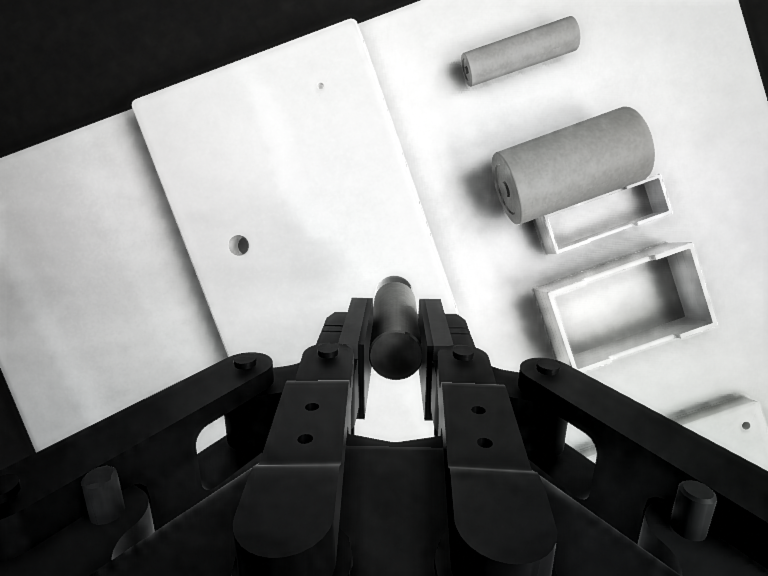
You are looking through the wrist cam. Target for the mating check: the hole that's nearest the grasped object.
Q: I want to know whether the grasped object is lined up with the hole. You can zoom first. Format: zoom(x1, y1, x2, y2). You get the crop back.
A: zoom(300, 240, 450, 390)
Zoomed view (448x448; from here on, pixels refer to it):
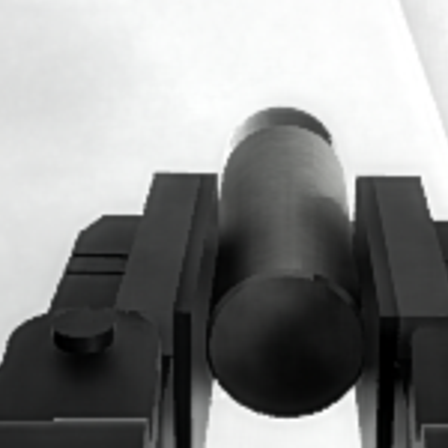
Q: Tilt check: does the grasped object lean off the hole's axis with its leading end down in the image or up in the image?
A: up
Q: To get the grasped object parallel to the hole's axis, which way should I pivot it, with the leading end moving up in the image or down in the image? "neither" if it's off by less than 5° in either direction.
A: down
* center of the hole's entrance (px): (281, 162)
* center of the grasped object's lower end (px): (283, 183)
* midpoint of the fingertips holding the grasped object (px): (285, 283)
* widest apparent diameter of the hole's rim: 112 px
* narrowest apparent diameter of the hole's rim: 110 px
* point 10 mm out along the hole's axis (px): (282, 169)
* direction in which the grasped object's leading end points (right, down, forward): [0.01, -0.30, 0.95]
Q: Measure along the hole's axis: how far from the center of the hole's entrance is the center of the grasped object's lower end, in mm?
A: Can't tell exactly from nearly end-on: about 27 to 50 mm. A look from the side would settle it.
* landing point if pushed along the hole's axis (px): (280, 161)
